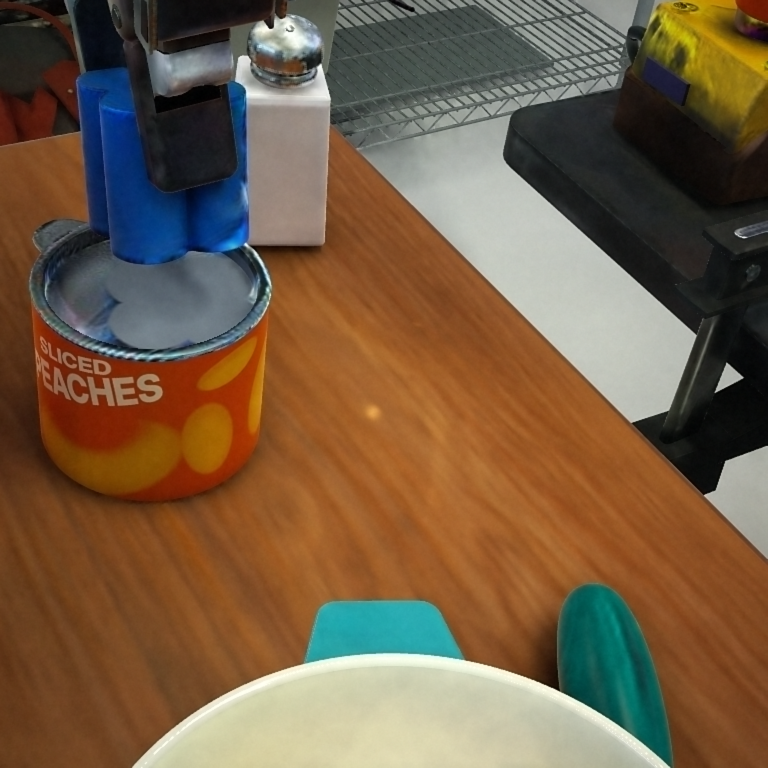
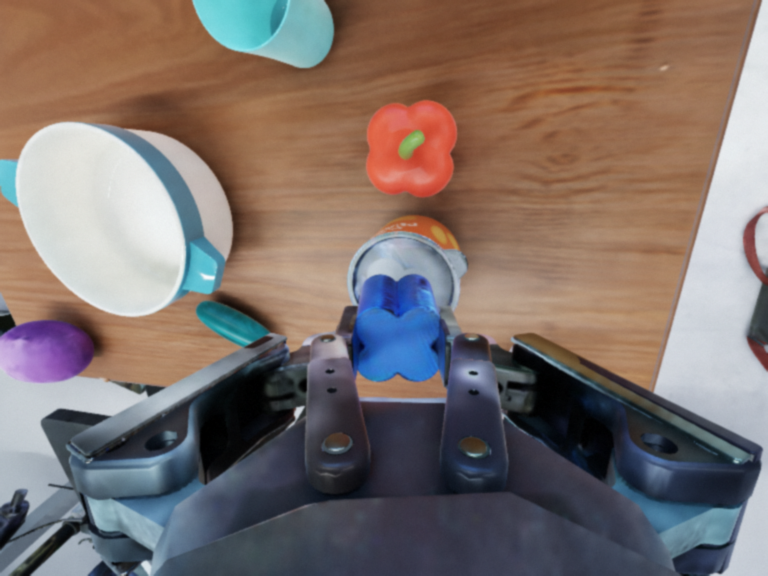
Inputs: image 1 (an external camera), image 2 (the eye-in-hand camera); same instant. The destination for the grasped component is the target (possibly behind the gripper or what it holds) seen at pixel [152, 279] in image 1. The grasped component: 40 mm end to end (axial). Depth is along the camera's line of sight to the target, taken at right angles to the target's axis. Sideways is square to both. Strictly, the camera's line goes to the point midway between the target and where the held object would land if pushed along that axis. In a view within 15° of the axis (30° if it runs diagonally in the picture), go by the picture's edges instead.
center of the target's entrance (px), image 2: (401, 288)
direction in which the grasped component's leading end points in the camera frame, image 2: [0.02, -0.38, 0.92]
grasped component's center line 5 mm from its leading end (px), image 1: (168, 213)
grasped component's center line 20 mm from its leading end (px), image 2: (397, 324)
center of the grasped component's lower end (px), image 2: (396, 306)

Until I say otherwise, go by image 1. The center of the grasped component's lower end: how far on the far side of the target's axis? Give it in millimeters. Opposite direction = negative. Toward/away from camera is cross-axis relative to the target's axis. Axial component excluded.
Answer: 1.7

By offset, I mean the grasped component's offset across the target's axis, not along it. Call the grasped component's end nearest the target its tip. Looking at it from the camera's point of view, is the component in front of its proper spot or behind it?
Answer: behind
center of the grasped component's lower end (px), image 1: (169, 231)

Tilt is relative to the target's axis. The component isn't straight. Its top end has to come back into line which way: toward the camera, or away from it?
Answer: toward

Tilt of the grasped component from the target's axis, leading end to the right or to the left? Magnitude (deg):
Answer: right, 4°
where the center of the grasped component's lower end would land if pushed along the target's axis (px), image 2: (401, 295)
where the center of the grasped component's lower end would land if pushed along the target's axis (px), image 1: (168, 276)
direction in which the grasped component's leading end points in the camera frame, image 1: [-0.03, 0.86, 0.51]
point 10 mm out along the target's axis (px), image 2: (398, 294)
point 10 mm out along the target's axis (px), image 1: (152, 249)
